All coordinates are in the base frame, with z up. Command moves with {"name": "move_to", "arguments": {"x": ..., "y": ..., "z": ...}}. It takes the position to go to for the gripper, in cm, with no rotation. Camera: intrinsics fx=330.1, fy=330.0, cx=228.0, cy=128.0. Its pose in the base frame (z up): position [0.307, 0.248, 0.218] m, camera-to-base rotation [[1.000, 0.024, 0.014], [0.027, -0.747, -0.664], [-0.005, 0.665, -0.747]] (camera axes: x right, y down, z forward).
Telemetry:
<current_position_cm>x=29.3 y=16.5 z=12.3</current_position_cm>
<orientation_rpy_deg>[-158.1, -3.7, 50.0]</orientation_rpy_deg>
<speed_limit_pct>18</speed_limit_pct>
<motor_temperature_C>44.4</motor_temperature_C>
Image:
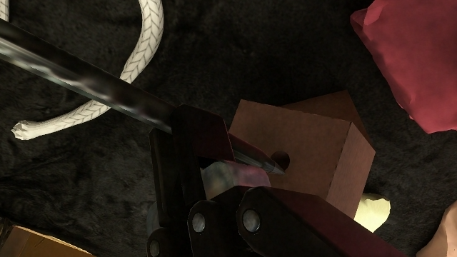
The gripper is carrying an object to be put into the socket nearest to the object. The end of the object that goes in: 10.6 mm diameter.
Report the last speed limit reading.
18%
